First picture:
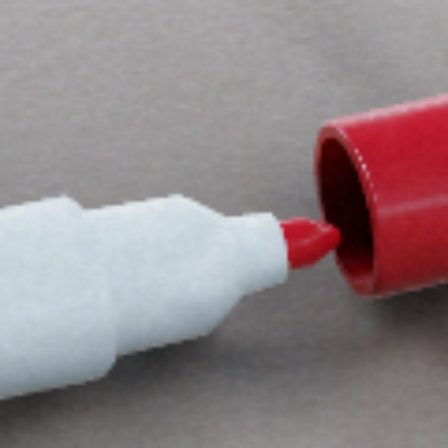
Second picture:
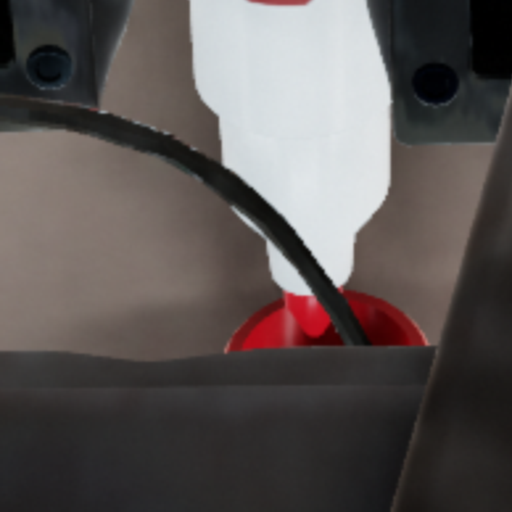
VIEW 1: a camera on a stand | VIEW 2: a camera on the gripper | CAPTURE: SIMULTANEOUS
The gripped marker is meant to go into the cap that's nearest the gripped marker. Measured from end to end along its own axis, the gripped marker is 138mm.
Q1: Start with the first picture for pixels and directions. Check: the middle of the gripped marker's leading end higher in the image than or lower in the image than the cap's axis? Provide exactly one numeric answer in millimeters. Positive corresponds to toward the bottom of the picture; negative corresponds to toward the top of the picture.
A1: 2
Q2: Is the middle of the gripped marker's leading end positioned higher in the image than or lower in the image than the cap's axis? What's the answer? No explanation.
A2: Lower
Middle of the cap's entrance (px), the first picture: (346, 211)
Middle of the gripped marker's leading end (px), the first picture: (337, 235)
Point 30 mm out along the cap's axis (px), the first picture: (32, 282)
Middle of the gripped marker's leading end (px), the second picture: (314, 329)
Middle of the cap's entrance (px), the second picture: (326, 359)
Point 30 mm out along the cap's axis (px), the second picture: (314, 27)
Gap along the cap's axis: 1 mm
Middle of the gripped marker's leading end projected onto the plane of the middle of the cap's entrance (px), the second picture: (315, 343)
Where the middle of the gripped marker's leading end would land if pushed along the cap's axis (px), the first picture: (351, 232)
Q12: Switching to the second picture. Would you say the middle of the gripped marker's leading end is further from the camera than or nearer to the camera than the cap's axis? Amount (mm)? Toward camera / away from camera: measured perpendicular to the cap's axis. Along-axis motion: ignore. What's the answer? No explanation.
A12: 2 mm further
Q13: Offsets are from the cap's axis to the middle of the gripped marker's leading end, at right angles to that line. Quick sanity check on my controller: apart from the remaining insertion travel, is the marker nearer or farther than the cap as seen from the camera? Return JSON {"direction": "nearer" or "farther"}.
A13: {"direction": "farther"}
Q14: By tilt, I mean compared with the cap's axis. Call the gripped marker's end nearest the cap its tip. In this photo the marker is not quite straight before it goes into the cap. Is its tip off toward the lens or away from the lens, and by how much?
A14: Away from the lens, 2°
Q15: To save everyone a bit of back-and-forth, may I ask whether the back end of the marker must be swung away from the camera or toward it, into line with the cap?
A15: Away
